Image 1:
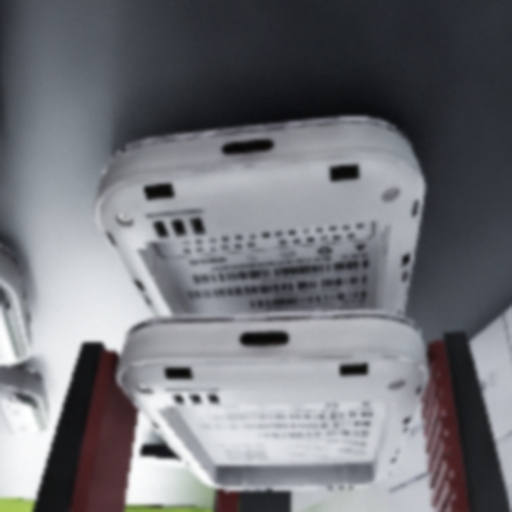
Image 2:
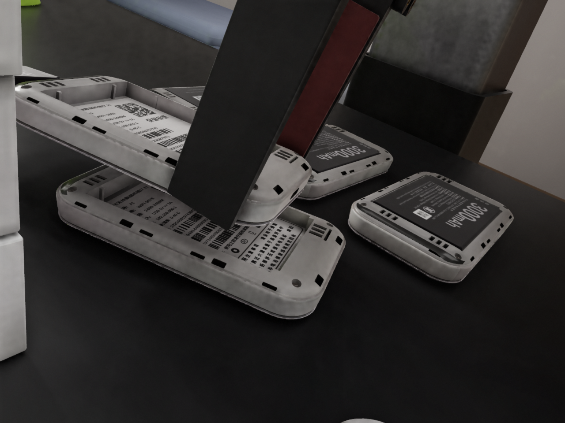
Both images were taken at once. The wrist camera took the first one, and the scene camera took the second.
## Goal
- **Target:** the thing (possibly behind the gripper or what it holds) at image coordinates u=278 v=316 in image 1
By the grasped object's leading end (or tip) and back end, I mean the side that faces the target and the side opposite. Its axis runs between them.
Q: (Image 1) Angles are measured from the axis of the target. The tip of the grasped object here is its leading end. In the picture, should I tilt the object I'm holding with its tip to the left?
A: Yes
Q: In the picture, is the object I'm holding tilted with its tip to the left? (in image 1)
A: No
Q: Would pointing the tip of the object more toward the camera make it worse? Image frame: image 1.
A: No
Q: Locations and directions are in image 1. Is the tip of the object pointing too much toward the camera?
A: No
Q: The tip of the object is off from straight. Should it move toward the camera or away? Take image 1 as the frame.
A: toward
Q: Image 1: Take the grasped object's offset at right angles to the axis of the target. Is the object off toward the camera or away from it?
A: away
